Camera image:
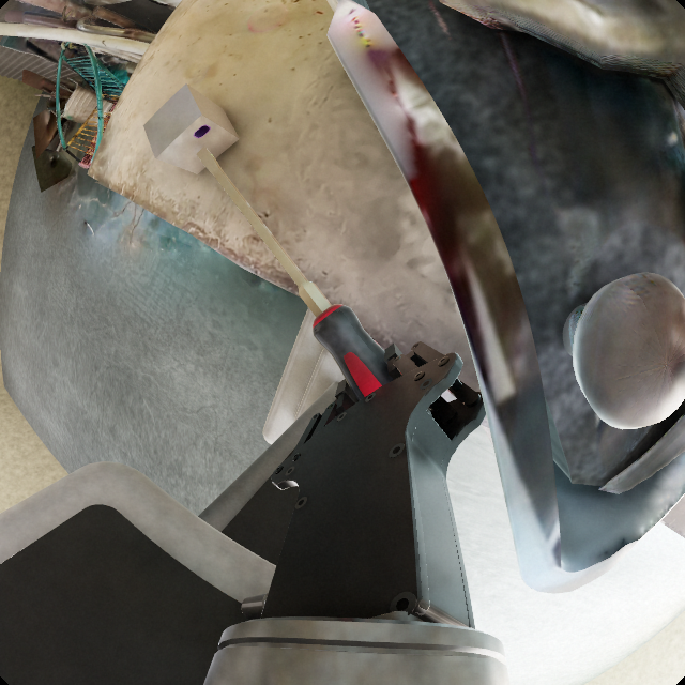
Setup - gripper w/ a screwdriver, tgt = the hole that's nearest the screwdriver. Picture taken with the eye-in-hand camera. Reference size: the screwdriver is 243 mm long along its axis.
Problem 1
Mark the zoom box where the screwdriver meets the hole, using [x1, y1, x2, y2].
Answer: [140, 110, 250, 220]
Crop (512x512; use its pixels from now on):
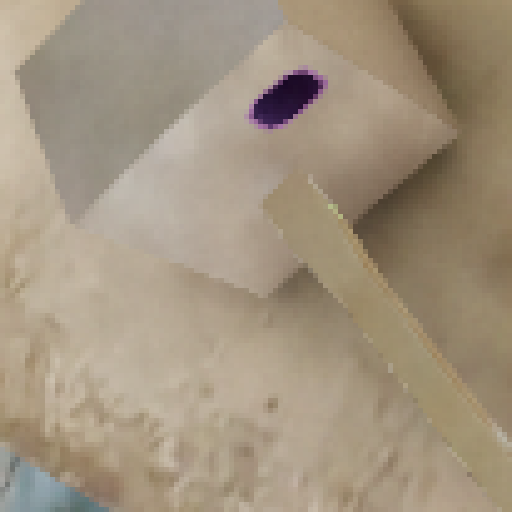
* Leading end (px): x=280, y=186
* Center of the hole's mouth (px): x=286, y=99
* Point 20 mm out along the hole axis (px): x=330, y=187
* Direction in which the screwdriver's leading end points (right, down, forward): [-0.61, -0.80, -0.01]
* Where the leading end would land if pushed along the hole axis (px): x=251, y=123
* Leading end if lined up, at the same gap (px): x=317, y=161
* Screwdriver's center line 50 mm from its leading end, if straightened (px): x=406, y=441

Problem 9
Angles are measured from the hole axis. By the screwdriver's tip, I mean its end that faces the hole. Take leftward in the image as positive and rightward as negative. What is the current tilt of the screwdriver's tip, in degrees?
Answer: 8°

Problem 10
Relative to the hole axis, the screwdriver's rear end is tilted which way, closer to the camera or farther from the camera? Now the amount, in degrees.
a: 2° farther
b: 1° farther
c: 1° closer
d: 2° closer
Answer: d

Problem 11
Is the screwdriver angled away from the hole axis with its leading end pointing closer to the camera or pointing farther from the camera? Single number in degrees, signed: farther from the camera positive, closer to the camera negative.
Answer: +2

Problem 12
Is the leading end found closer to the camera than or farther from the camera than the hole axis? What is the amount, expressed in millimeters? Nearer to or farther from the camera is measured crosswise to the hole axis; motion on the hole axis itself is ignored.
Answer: Farther, 1.1 mm

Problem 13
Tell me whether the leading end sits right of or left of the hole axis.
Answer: Left

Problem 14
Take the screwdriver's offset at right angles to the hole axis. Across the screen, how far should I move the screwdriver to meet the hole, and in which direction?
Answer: 6.2 mm to the right
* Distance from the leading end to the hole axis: 6.3 mm
